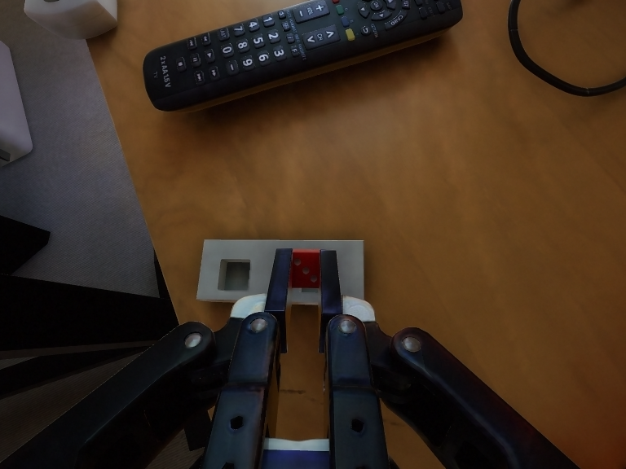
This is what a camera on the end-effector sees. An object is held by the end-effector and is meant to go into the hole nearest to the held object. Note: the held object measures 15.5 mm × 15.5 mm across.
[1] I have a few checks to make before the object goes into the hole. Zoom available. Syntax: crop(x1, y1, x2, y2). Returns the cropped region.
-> crop(270, 220, 370, 320)
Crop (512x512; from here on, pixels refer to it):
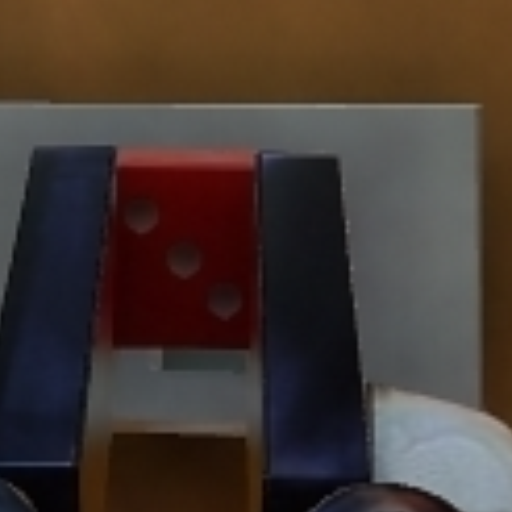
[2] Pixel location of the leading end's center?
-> (187, 234)
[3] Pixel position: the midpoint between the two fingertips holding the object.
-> (186, 243)
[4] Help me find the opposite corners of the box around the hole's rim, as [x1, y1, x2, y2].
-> [147, 204, 318, 374]
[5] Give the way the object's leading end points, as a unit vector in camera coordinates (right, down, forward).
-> [0.01, -0.02, 1.00]
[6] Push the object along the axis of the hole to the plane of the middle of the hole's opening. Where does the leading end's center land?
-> (215, 268)
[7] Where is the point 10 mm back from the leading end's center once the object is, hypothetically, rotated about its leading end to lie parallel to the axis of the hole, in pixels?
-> (171, 214)
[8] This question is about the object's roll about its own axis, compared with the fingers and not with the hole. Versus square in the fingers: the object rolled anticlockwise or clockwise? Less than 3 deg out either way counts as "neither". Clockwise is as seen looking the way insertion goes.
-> neither
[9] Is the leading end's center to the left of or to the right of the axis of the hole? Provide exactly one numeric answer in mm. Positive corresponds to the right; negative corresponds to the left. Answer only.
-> -2
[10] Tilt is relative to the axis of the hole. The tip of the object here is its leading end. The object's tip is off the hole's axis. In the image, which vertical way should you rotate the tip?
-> Down
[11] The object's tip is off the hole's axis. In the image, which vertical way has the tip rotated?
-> Up
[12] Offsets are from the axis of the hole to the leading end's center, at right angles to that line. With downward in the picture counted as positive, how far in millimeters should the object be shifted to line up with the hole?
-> +2 mm
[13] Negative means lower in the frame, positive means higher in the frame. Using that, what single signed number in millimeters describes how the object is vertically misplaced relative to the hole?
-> +2 mm
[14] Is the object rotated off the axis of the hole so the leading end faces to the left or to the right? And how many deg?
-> left, 6 deg
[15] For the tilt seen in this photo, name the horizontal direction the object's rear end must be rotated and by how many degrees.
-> Left, 6°
